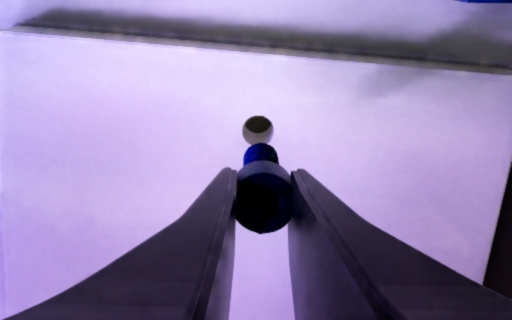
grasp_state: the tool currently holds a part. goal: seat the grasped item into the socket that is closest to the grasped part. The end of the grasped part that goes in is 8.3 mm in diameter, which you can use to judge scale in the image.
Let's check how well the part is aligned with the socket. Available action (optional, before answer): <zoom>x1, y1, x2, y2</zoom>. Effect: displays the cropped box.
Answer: <zoom>200, 70, 340, 210</zoom>
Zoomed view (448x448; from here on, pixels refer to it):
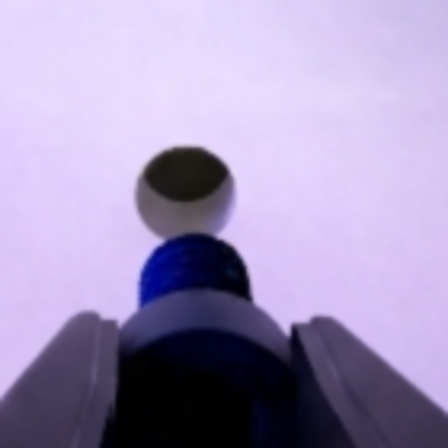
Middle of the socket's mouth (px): [186, 195]
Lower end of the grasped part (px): [194, 283]
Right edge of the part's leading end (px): [250, 280]
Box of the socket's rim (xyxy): [136, 147, 236, 243]
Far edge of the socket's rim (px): [189, 243]
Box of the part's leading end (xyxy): [138, 230, 249, 335]
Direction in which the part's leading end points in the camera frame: [0.00, -0.32, 0.95]
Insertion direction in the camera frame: [-0.01, -0.31, 0.95]
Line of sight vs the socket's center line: 15°
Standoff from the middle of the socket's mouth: 30.5 mm
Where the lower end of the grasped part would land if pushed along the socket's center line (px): [188, 178]
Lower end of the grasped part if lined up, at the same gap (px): [192, 304]

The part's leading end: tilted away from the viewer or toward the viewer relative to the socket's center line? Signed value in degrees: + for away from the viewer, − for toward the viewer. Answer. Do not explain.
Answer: 0

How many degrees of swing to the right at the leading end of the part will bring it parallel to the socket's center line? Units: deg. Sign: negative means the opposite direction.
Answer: -1

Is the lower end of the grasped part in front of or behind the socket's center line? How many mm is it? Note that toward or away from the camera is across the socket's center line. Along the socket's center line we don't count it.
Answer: 1.6 mm in front

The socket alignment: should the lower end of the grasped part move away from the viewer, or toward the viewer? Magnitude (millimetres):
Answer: 1.6 mm away
